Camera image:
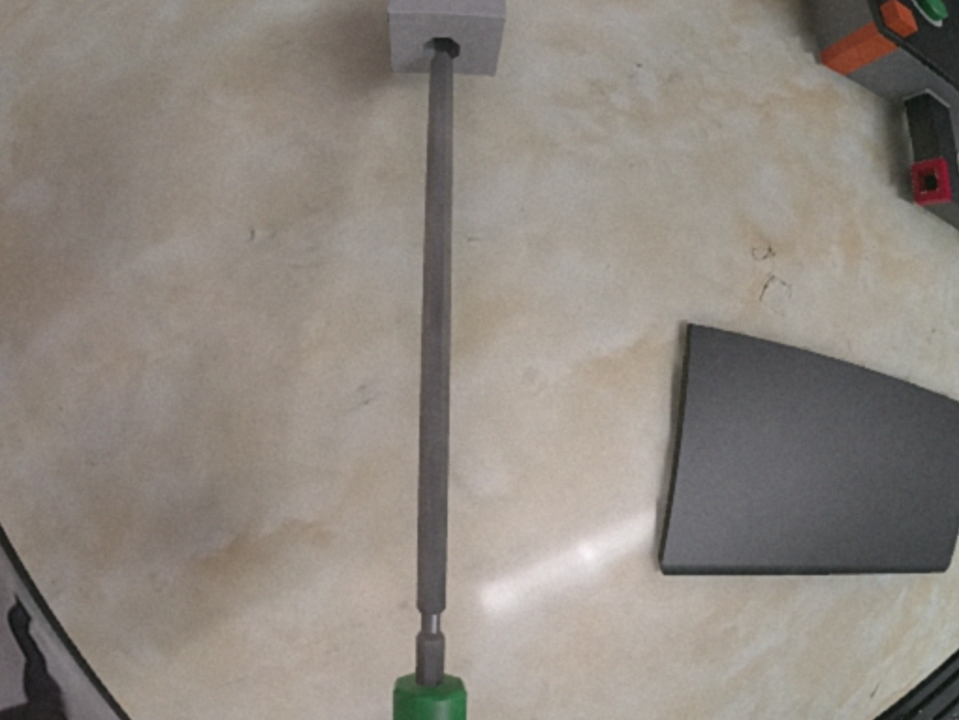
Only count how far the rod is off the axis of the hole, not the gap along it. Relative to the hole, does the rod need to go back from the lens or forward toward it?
Back from the lens, 2 mm.
